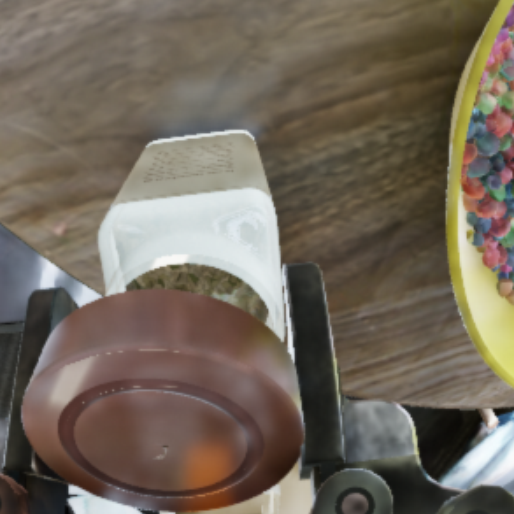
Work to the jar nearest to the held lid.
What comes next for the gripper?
Tilt the held lid's rear end 8 degrees to the near side, pivoting on its leading end. Move the held lid 3 mm right and 2 mm to the far side. Then guide it straight on.
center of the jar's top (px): (189, 339)
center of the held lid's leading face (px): (167, 389)
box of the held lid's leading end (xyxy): [42, 288, 297, 460]
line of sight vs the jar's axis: 35 degrees
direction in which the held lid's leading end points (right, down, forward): [0.10, -0.55, 0.83]
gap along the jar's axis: 19 mm
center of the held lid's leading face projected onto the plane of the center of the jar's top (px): (176, 329)
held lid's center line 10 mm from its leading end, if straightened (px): (160, 430)
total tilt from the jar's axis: 8 degrees
